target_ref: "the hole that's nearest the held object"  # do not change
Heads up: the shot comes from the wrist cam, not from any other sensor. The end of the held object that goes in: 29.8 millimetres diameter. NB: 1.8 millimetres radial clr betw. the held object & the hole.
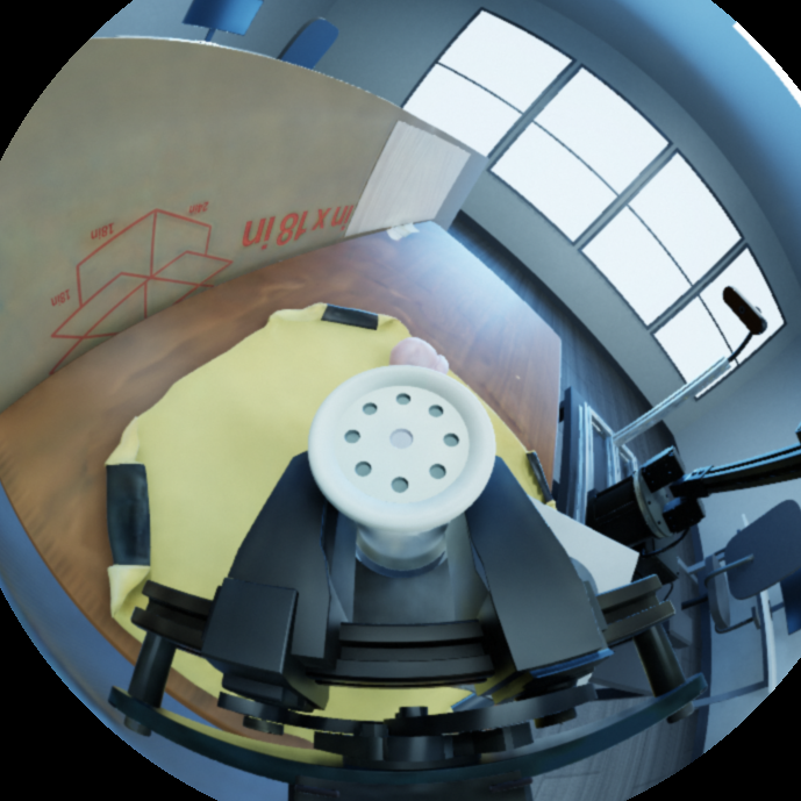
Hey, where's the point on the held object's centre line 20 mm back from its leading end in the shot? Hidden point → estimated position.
(402, 497)
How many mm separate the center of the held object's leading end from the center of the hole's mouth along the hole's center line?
Unclear from nearly end-on: roughly 0 to 9 mm. A side view would settle it.
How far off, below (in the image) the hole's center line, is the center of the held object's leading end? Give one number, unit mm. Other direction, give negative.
-0.3
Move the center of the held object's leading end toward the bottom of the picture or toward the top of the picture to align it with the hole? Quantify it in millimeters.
0.3 mm down
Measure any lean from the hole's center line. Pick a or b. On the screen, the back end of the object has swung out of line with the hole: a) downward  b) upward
b
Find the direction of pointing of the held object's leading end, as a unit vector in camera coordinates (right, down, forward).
[-0.05, 0.66, 0.75]
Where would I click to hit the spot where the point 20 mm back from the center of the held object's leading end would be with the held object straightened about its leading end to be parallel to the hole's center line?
(404, 500)
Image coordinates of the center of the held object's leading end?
(402, 520)
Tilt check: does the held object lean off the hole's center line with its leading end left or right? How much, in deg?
1° right
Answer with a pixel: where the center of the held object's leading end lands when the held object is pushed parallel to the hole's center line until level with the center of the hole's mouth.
(402, 521)
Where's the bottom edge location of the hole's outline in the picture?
(400, 578)
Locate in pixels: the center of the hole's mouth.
(401, 522)
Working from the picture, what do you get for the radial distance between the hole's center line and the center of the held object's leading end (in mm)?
0.4
